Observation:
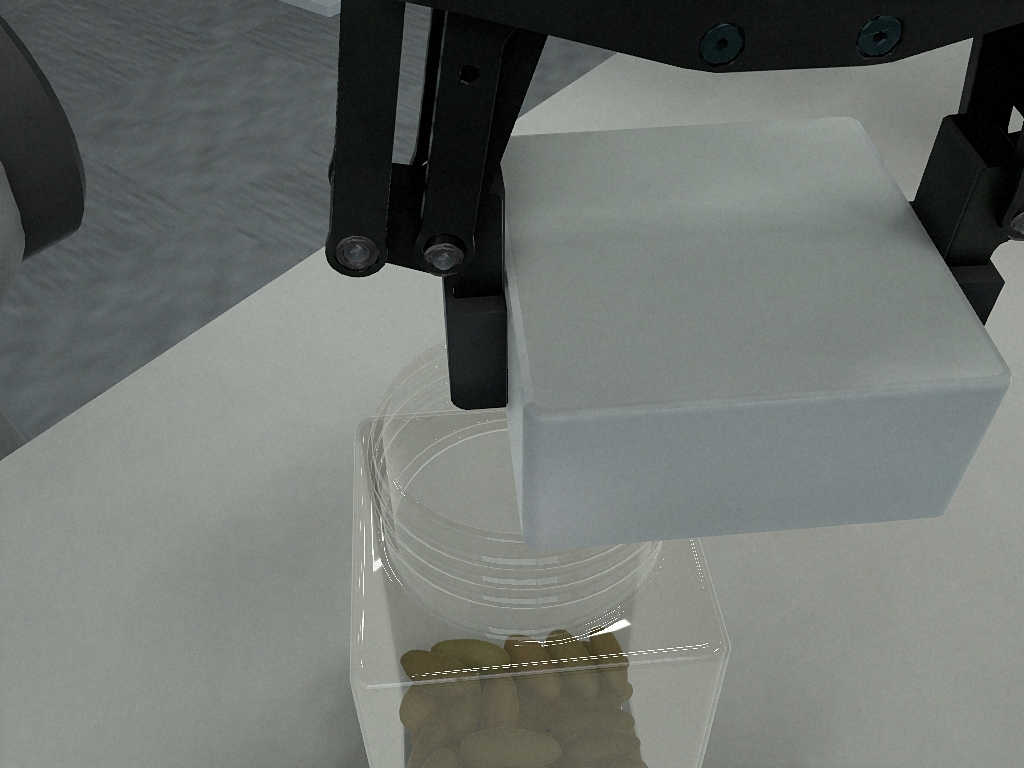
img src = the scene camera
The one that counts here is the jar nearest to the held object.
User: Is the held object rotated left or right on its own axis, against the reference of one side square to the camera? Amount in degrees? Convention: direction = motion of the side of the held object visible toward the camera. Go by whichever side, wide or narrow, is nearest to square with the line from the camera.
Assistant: 20° right

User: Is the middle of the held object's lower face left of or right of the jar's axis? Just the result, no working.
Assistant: Right

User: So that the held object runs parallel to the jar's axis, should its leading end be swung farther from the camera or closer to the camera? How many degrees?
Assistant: 4° closer

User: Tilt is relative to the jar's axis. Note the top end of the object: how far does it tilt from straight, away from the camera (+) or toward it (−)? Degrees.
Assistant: -4°

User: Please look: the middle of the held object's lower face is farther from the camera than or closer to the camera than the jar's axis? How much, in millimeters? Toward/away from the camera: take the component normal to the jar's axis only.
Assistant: 7.3 mm farther

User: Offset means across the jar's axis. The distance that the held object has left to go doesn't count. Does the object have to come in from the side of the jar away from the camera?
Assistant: Yes

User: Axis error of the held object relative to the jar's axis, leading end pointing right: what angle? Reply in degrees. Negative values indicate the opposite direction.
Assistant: -1

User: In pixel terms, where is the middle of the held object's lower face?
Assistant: (693, 378)

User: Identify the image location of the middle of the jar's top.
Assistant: (523, 420)

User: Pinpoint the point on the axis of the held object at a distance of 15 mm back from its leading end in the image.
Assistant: (707, 303)

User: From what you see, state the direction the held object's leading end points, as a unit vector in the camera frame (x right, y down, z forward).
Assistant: [0.00, 0.69, 0.72]

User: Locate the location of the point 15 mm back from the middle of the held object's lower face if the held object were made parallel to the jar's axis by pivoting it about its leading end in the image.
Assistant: (705, 299)

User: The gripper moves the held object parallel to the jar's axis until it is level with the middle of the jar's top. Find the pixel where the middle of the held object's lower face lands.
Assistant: (690, 399)
